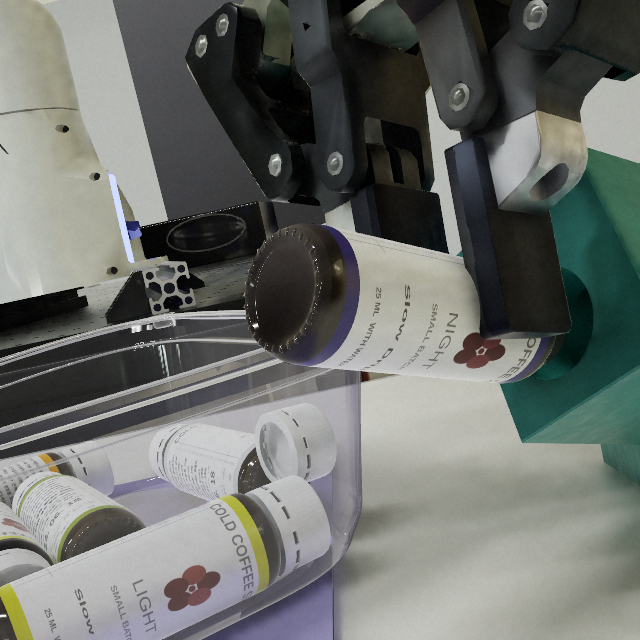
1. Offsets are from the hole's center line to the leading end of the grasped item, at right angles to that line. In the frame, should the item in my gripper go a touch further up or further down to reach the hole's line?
up

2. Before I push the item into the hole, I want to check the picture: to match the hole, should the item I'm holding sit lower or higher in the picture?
higher

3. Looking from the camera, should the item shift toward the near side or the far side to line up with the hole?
Far side

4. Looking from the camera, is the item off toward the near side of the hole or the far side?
Near side

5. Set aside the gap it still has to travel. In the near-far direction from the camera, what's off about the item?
It's too near the camera.

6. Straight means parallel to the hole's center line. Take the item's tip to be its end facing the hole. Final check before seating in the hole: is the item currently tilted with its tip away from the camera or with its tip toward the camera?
It is tilted with its tip 7° away from the camera.

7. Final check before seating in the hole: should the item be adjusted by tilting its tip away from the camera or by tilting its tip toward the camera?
It should be adjusted by tilting its tip 7° toward the camera.

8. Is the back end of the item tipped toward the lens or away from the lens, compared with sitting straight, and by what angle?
Toward the lens, 7°
